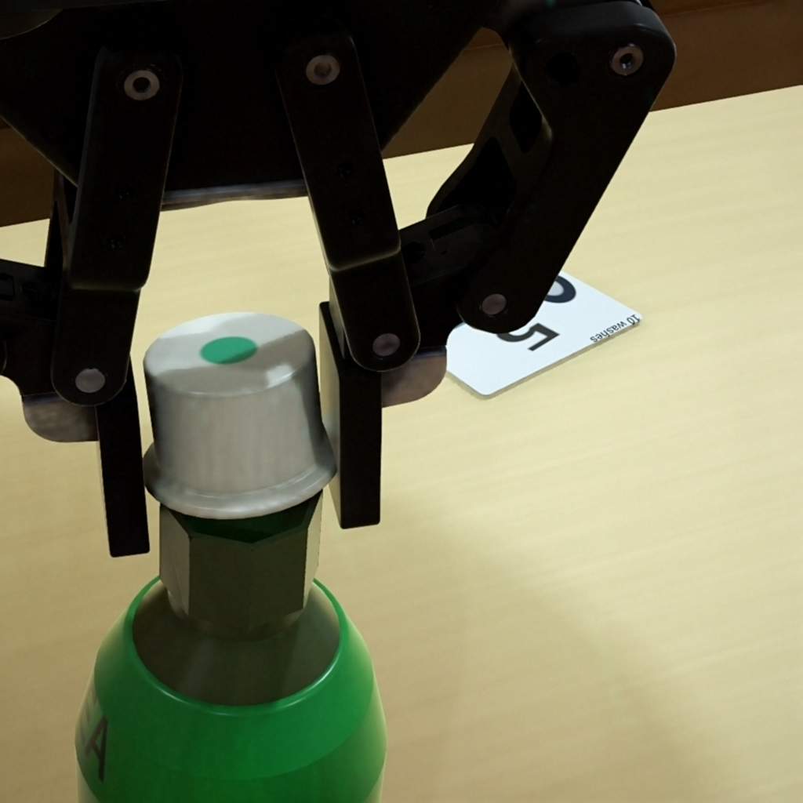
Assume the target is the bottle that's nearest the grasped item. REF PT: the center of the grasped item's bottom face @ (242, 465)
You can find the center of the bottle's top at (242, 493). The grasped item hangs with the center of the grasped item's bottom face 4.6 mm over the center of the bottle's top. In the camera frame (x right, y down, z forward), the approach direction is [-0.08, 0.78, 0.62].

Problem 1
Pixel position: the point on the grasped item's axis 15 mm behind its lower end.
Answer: (233, 392)

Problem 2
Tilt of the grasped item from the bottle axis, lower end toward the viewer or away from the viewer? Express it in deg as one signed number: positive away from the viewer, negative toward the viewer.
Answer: -9

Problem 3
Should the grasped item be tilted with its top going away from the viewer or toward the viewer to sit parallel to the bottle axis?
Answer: Toward

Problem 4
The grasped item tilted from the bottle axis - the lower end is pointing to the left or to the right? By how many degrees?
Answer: 8° right

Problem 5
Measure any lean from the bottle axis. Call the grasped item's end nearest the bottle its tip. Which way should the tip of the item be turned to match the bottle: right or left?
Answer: Left

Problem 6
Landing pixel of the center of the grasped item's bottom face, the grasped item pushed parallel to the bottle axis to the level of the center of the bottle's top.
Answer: (241, 485)

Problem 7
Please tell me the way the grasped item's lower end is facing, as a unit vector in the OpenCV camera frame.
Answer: [0.07, 0.87, 0.49]

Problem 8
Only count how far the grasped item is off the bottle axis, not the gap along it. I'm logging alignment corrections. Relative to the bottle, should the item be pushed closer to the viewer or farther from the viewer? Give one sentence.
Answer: It should be pushed closer to the viewer.

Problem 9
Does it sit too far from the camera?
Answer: Yes.

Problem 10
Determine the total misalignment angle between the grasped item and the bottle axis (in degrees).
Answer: 12
